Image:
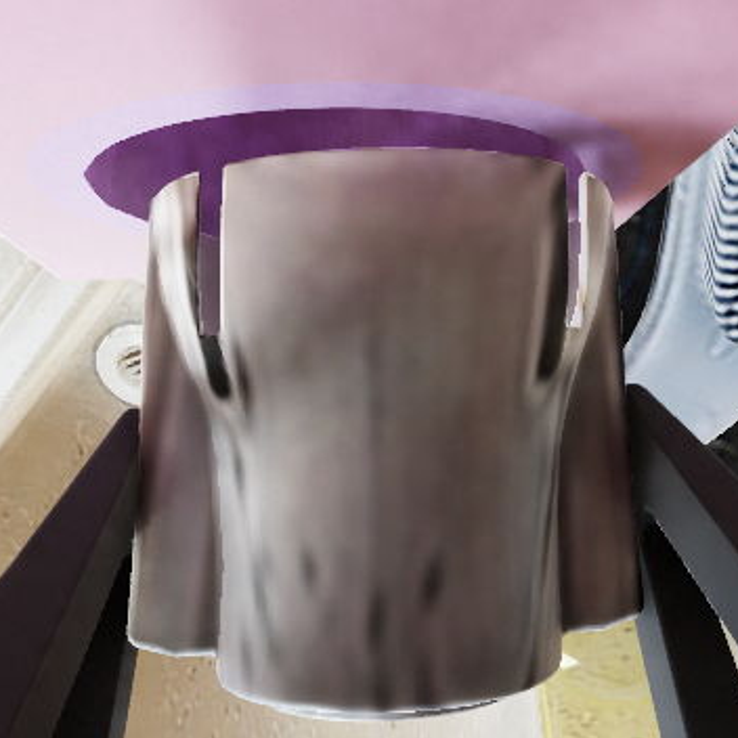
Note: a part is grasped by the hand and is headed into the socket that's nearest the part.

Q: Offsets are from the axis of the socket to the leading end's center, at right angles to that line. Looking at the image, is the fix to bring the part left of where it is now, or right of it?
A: The fix is to bring it left.

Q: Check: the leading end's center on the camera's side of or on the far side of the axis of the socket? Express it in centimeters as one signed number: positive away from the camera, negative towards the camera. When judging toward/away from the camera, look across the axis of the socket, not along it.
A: 0.29

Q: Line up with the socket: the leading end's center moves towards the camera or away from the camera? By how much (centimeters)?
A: Towards, 0.29 cm

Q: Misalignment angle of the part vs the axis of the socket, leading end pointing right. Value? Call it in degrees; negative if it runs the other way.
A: -1

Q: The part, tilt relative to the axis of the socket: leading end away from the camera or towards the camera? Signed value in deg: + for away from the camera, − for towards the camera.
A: -1

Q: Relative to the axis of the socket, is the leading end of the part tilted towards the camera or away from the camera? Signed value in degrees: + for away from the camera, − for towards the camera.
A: -1
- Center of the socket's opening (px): [341, 192]
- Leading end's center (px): [383, 207]
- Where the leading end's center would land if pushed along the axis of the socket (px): [383, 197]
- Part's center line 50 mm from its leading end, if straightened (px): [389, 615]
